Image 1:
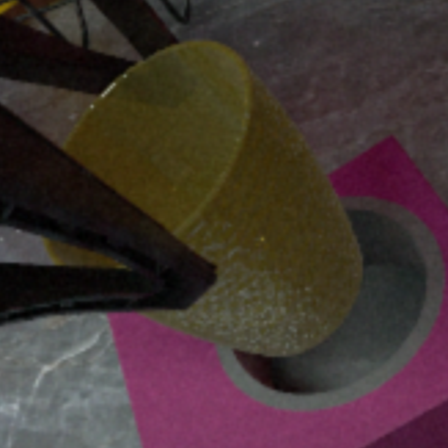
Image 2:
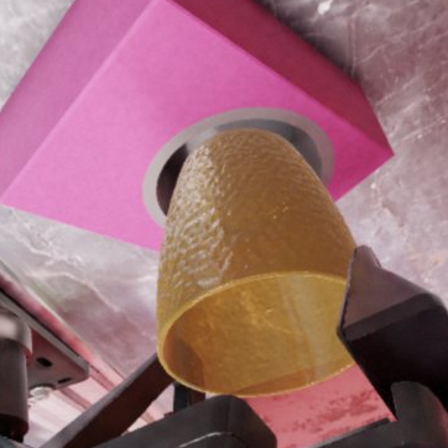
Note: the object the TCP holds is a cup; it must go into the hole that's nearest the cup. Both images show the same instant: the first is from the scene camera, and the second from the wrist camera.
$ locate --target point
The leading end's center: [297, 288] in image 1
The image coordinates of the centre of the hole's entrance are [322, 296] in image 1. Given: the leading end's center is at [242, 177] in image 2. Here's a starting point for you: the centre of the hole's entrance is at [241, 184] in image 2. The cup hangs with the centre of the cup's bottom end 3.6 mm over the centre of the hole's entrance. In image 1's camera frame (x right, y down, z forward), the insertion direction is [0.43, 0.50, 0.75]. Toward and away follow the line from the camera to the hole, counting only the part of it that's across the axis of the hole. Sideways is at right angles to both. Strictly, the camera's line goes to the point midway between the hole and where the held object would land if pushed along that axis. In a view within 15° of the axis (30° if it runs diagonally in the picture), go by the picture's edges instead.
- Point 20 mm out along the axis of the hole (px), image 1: [298, 263]
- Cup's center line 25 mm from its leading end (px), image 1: [254, 252]
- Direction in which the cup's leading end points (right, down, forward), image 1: [0.56, 0.43, 0.71]
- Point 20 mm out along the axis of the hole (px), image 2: [252, 221]
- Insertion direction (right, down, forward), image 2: [-0.26, -0.83, 0.50]
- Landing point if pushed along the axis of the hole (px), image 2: [240, 171]
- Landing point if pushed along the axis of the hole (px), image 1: [301, 293]
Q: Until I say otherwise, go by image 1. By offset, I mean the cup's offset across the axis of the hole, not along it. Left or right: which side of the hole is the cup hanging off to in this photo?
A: left
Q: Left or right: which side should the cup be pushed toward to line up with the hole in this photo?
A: right
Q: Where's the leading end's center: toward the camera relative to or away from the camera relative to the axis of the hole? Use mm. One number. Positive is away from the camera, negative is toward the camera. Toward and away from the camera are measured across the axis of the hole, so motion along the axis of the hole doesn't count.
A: 6.3
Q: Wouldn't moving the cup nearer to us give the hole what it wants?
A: Yes
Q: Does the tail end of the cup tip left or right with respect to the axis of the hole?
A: Left
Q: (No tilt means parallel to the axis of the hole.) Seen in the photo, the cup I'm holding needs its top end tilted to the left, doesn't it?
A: No
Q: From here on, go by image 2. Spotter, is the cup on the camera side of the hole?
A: Yes
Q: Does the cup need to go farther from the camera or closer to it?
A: Farther from the camera, by 8.0 mm.
